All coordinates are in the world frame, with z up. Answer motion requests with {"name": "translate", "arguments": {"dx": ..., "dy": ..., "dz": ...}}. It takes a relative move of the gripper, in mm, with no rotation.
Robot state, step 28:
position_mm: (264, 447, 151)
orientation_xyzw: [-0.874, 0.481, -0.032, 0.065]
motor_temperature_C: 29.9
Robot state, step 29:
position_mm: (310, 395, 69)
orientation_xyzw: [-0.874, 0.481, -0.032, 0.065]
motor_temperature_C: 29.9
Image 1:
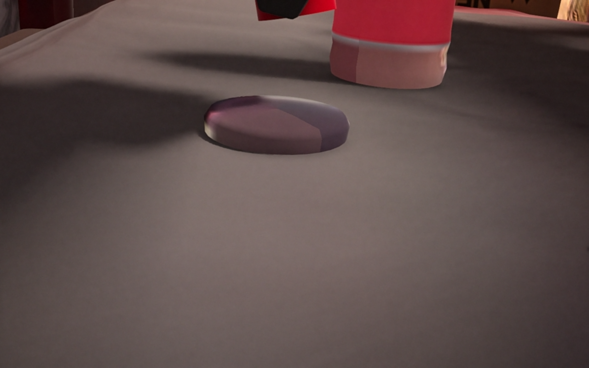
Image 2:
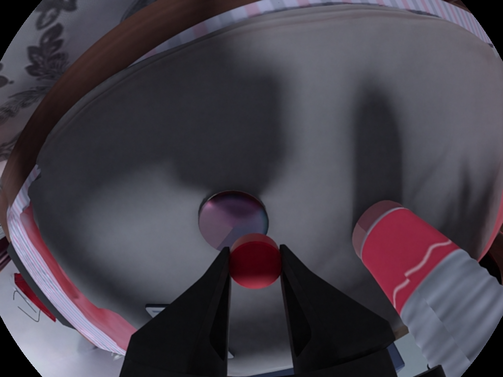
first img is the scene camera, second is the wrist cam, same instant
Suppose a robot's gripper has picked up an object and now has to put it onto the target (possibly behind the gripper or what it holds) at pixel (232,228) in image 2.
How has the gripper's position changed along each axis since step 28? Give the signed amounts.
(46, -52, -82)
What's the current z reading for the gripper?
69 mm
